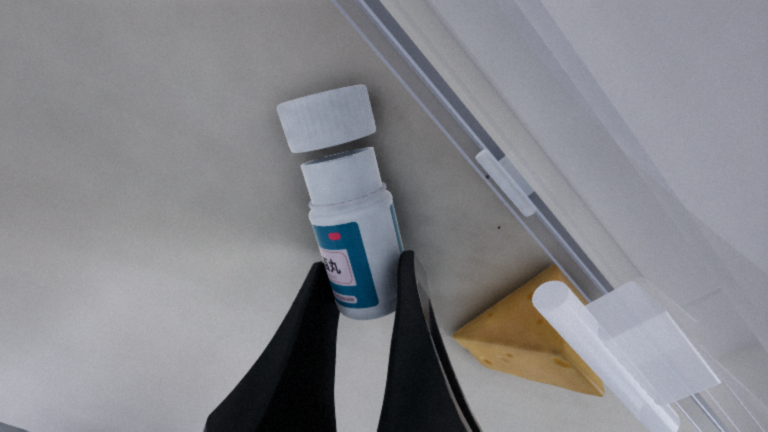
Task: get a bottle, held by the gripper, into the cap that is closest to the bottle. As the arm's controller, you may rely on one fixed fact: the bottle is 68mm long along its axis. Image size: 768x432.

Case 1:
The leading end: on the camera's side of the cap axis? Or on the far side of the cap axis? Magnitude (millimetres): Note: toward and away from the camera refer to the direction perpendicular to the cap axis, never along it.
Unclear from this view: probably between 13.0 mm to the camera's side and 5.0 mm to the far side. I'd look again from closer, or from another side.
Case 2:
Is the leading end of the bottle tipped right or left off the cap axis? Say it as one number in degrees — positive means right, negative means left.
1
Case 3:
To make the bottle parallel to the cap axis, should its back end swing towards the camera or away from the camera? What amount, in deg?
4 degrees away
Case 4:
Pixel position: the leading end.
[337, 156]
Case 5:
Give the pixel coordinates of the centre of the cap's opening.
[334, 140]
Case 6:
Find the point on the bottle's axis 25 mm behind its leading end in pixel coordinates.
[352, 212]
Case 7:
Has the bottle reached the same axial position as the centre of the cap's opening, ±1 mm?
No
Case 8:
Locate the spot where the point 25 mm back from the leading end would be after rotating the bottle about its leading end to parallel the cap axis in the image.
[353, 211]
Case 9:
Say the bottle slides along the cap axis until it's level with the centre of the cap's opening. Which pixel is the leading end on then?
[333, 141]
